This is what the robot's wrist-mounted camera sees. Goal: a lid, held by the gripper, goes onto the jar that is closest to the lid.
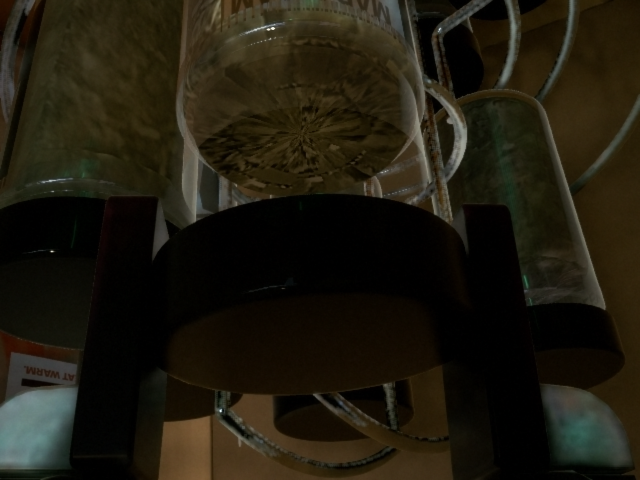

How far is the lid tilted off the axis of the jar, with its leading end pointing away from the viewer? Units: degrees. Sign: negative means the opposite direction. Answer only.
-4
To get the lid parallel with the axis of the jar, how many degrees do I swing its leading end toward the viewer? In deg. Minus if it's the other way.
-4
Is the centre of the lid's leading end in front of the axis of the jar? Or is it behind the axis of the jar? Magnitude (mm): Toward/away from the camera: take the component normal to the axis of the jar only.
2 mm in front
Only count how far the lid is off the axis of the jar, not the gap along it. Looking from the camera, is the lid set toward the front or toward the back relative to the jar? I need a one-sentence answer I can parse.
It is set toward the front.
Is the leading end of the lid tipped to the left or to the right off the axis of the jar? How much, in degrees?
1° left
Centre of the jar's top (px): (302, 134)
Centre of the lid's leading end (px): (309, 272)
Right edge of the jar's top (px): (410, 127)
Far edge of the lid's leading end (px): (312, 326)
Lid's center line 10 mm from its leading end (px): (314, 337)
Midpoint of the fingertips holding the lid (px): (309, 225)
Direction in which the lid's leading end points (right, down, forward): [-0.07, -0.89, 0.46]
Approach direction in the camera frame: [-0.06, -0.85, 0.52]
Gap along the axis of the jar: 28 mm
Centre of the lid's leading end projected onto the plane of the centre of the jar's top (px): (300, 126)
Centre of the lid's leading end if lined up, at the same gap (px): (311, 279)
